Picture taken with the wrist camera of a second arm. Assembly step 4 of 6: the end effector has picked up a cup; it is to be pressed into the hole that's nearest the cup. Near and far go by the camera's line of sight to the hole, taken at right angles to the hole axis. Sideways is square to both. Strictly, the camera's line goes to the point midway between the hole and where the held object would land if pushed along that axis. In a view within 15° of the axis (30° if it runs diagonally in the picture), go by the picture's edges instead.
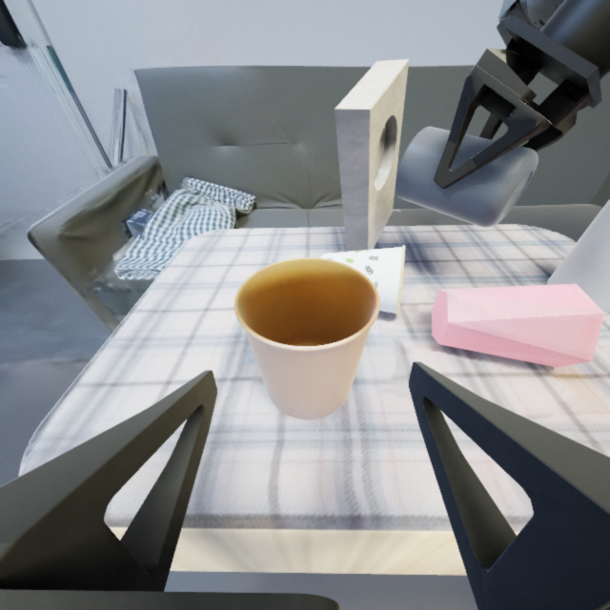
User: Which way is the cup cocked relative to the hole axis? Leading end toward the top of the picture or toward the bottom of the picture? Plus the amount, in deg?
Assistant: 8° up
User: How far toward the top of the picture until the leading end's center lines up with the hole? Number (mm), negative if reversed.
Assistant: 7
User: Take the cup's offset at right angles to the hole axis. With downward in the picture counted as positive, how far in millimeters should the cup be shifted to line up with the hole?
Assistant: -7 mm
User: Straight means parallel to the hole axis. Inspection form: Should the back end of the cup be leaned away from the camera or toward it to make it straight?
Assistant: The back end should be leaned 16° away from the camera.
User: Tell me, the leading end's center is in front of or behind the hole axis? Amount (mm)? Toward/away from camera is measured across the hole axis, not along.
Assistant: Unclear from this view: probably between 3 mm in front and 15 mm behind. I'd look again from closer, or from another side.
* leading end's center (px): [415, 165]
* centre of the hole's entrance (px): [385, 155]
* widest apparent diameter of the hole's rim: 77 px
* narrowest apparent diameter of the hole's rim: 18 px
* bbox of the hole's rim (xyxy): [373, 115, 397, 190]
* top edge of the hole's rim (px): [394, 115]
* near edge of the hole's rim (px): [376, 154]
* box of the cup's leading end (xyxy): [395, 126, 435, 198]
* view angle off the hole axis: 75°
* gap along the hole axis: 33 mm
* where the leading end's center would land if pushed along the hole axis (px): [386, 162]
